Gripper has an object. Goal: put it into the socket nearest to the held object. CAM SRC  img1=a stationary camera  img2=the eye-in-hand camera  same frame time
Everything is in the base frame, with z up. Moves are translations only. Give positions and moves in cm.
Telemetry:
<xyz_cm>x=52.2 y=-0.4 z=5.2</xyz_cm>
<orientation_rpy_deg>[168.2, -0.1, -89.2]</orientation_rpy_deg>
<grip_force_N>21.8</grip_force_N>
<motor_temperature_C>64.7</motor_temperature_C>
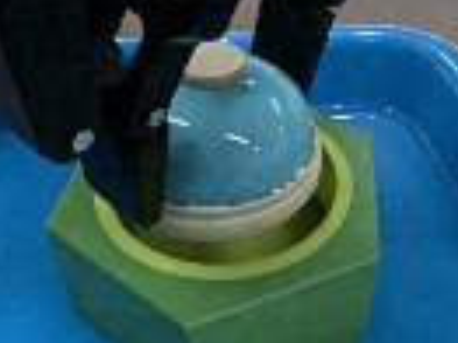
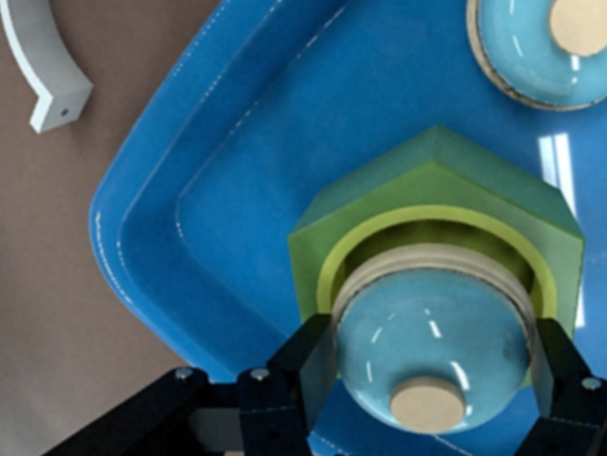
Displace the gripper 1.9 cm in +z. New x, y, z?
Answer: x=52.2 y=-0.4 z=7.1
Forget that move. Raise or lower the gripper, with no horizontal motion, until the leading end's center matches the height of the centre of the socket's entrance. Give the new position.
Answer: x=52.2 y=-0.4 z=5.0
